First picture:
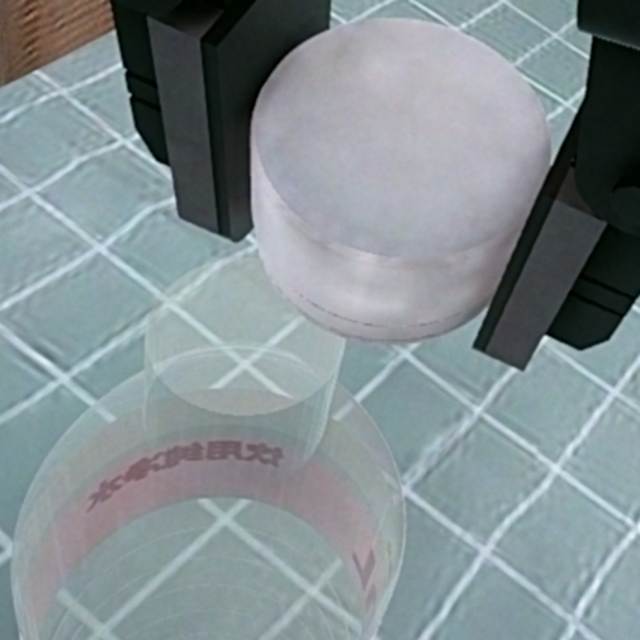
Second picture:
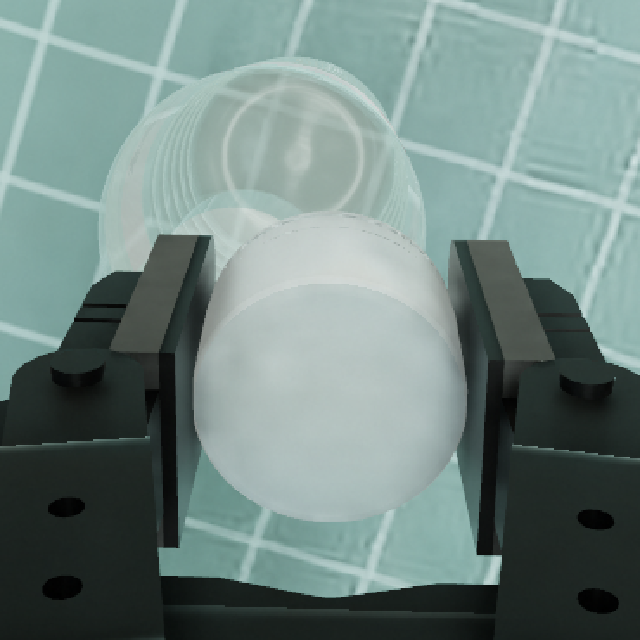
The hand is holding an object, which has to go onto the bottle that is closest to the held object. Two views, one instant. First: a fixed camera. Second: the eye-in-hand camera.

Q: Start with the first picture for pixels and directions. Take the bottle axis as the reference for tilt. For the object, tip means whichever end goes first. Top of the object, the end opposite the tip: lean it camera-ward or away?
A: Away
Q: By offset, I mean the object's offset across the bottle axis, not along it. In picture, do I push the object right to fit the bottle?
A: No
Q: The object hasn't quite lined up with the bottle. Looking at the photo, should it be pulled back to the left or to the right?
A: It should be pulled back to the left.
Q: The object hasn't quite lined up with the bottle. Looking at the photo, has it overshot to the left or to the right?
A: It has overshot to the right.
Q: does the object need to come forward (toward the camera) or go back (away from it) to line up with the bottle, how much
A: back, 2.4 mm
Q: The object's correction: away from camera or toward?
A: Away from the camera.
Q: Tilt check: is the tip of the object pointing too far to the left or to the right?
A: right
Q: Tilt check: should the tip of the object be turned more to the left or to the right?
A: left
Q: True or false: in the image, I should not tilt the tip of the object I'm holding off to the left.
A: False
